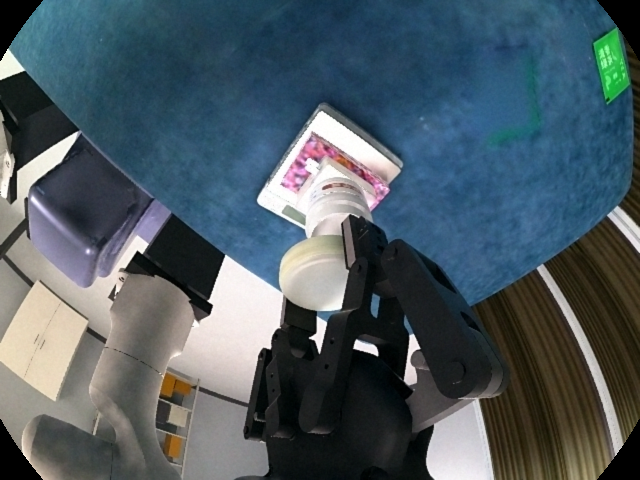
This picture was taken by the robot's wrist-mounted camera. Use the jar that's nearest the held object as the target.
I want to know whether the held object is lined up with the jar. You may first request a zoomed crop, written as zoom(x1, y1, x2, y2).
zoom(260, 170, 410, 320)
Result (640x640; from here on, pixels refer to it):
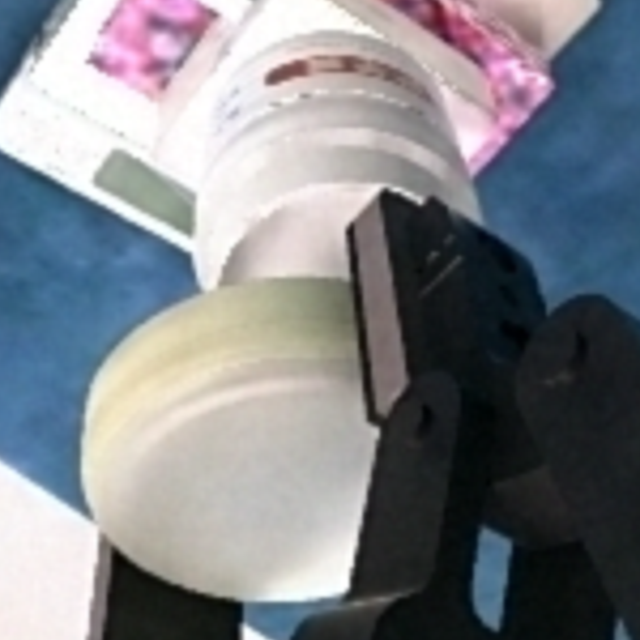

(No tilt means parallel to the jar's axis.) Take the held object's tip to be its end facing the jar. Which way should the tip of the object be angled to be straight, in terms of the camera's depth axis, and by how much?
Away from the camera, 3°

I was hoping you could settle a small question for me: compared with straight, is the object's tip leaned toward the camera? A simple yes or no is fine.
Yes

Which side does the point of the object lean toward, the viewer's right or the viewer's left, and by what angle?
The viewer's left, 3°

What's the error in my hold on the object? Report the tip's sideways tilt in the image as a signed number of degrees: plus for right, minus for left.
-3°

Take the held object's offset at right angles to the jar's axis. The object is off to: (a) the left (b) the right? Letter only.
a

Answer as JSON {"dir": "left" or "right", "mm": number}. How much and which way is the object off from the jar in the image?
{"dir": "left", "mm": 10}

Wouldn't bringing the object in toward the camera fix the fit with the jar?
No
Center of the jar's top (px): [344, 296]
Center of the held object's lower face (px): [285, 424]
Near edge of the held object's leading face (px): [272, 275]
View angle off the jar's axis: 40°
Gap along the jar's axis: 30 mm
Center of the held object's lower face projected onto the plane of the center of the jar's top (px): [282, 287]
